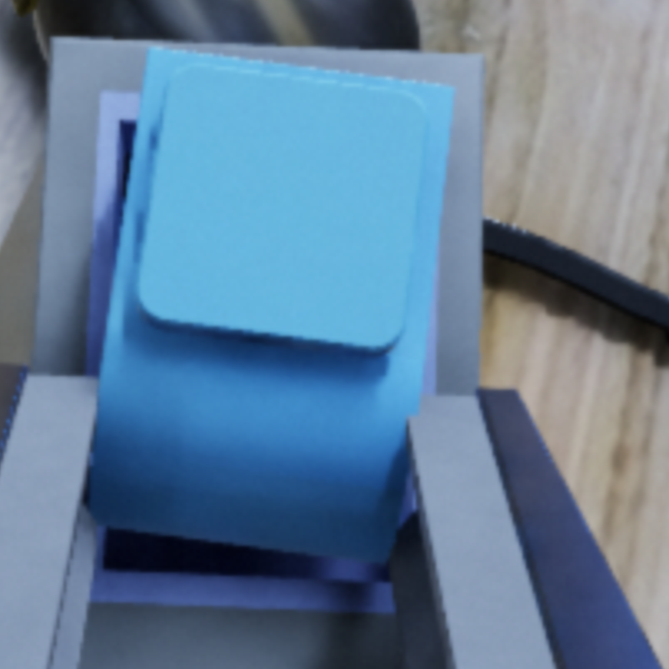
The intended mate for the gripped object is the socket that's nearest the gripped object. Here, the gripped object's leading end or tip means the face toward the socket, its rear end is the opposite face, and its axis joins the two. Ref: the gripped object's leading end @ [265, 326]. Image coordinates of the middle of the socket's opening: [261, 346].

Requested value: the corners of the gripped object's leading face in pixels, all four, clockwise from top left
[153, 101], [432, 138], [384, 564], [90, 524]
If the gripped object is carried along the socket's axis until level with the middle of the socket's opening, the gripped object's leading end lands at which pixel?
[265, 328]
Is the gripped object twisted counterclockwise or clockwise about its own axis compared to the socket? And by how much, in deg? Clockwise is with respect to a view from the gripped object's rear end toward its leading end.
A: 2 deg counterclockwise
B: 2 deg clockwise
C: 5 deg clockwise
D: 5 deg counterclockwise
C
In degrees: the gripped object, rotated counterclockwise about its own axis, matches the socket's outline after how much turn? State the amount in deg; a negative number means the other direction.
+5
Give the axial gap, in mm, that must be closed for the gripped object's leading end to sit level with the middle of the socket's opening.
Can't tell exactly from nearly end-on: roughly 0 to 15 mm. A side view would help.
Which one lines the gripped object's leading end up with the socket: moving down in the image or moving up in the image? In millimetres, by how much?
down, 2.0 mm
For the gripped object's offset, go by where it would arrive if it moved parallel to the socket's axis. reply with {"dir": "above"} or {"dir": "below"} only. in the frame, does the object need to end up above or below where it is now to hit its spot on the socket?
{"dir": "below"}
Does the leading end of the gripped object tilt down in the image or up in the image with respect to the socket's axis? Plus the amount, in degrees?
down, 1 deg
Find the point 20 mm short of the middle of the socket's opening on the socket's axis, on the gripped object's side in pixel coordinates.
[267, 317]
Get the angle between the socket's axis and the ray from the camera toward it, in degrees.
8 deg
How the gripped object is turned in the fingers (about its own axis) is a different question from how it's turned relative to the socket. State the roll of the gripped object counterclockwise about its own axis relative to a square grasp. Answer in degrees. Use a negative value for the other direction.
-5
